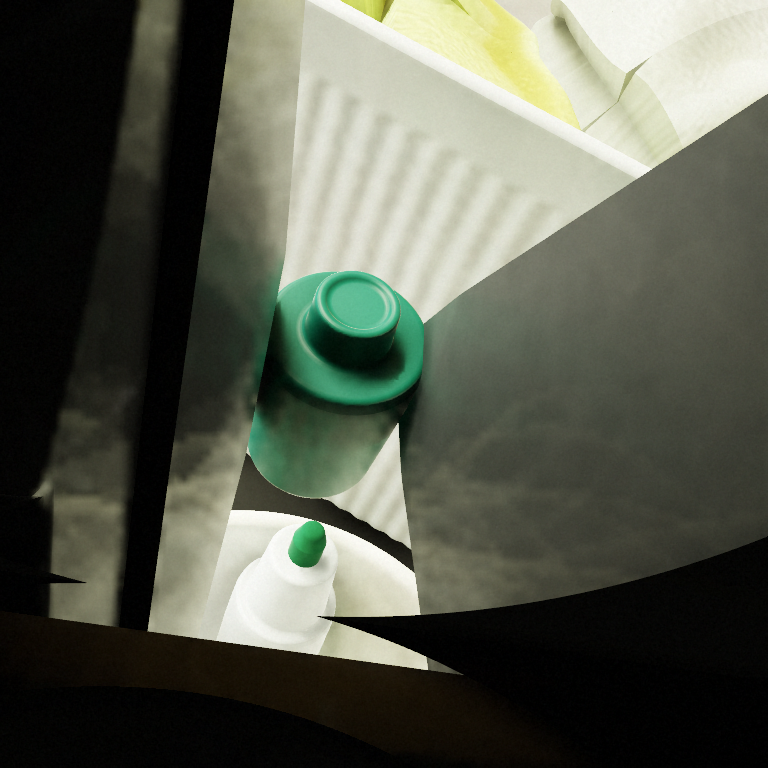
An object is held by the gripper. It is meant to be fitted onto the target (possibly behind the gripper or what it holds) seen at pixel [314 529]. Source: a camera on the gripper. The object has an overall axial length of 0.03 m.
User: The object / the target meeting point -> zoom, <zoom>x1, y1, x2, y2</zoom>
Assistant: <zoom>120, 260, 430, 570</zoom>
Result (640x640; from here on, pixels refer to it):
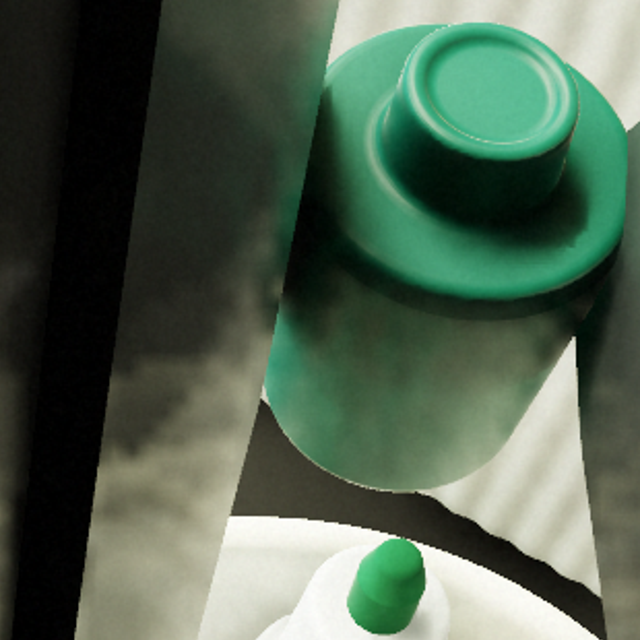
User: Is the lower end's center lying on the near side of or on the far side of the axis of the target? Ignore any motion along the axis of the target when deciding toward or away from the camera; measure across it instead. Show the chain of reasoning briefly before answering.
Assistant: Lower end at [394, 378], target at [401, 557]
Gap along the axis ≈ 19.5 mm
Pushed straight on, it lands at [336, 515]
Its miss has a component of 11.9 px to the far side
Scale that way ≈ 12.31 px/mm
Offset = 11.9 / 12.31 = 1.0 mm
Answer: Far side
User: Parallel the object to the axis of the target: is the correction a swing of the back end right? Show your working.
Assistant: Lower end at [394, 378]
20 mm back along its center line: [451, 192]
If it were straight, that would be at [469, 197]
The difference has a component of 18.5 px left
At about 17.87 px/mm, that's 18.5 / 17.87 = 1.0 mm
Its back end leans asin(1.0 / 20) = 3° that way, so its lower end points right
Answer: Yes
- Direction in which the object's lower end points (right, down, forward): [-0.22, 0.57, 0.79]
